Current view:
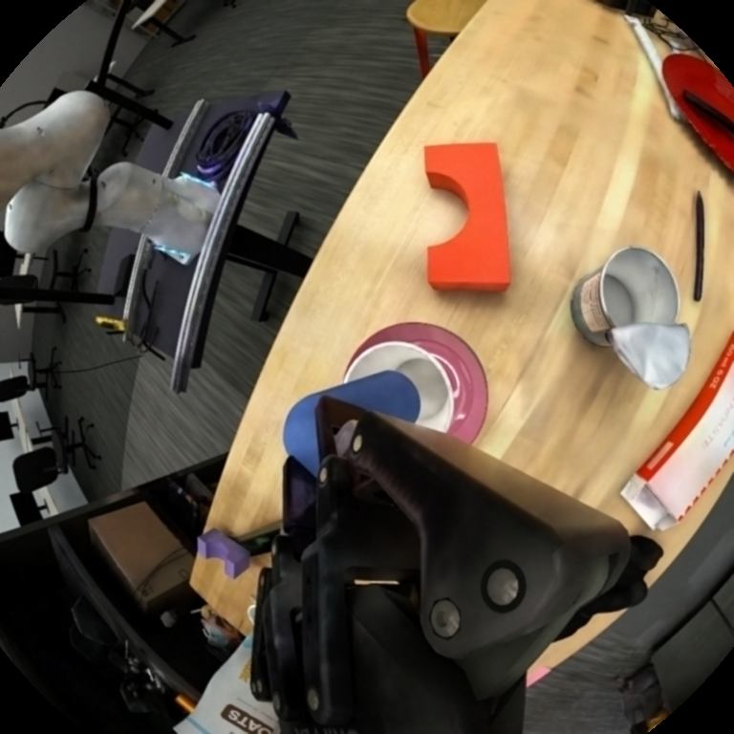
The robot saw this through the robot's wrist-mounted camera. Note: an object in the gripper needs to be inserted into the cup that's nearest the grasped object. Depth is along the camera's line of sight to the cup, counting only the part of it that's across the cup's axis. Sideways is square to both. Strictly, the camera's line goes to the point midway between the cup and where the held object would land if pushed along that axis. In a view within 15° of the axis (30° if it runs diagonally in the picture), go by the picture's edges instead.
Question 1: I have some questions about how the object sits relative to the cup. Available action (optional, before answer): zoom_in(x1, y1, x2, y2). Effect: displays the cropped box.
zoom_in(290, 300, 530, 540)
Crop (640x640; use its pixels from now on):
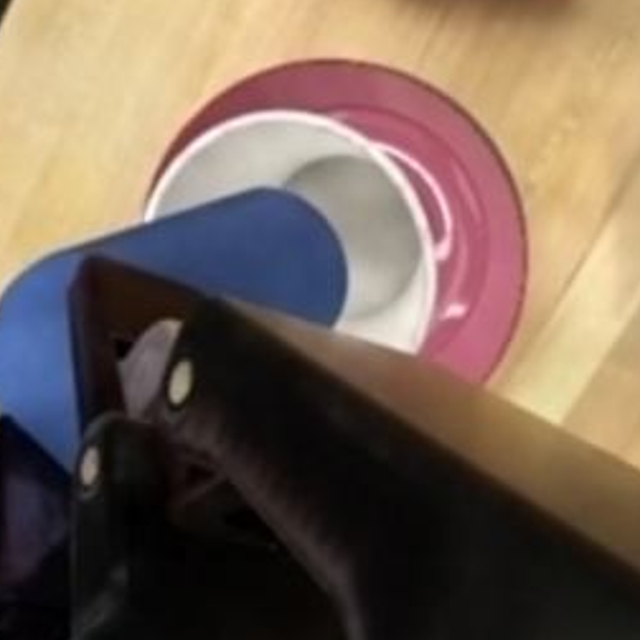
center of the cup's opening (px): (279, 277)
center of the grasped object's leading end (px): (268, 272)
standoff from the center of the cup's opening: 11.8 mm
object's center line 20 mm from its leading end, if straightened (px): (242, 286)
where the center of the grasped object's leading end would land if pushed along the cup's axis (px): (281, 264)

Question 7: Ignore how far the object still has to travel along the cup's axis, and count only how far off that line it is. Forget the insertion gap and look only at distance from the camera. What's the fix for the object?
Move it away from the camera.

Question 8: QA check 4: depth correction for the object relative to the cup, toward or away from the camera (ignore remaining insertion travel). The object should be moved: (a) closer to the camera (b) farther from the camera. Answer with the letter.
b

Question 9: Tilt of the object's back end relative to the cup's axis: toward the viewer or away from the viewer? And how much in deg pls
away, 8.3°

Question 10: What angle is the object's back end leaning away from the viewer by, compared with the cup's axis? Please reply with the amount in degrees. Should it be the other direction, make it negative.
+8.3
